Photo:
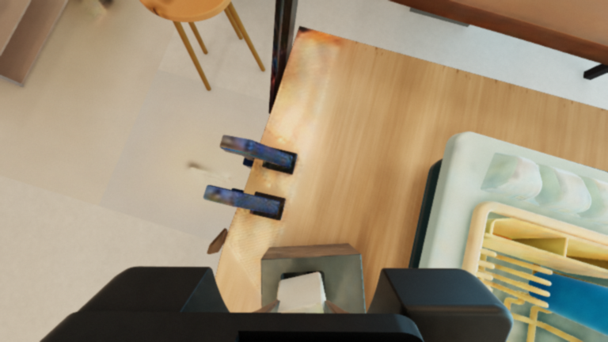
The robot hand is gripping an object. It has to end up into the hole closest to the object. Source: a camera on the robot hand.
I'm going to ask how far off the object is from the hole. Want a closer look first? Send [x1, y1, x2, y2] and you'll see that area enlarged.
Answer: [250, 230, 360, 340]
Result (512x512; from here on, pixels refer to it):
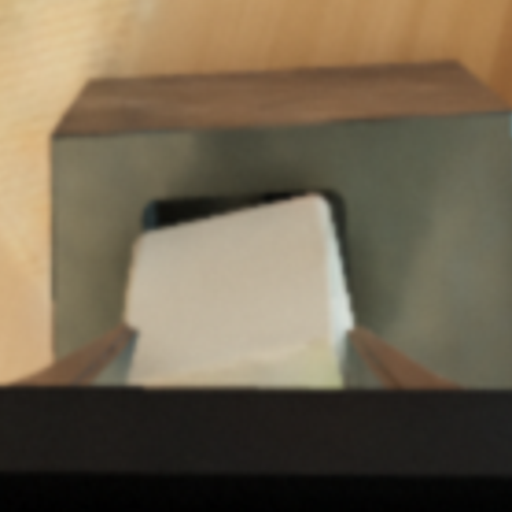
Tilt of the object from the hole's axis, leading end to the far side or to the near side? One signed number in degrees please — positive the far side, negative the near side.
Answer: 4
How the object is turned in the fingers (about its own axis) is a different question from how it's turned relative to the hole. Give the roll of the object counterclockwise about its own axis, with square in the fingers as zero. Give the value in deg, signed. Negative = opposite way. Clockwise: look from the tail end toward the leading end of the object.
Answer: 12
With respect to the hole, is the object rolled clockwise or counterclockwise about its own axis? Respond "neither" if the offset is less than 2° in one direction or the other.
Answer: counterclockwise
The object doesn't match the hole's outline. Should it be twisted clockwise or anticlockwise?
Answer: clockwise
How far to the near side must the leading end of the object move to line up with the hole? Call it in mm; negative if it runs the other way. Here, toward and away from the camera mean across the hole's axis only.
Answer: 0.8
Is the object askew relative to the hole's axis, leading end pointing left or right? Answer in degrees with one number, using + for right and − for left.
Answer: 1
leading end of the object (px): (249, 319)
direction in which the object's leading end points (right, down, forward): [0.00, 0.21, 0.98]
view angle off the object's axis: 18°
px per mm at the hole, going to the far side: 6.0
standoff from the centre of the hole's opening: 4.3 mm
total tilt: 4°
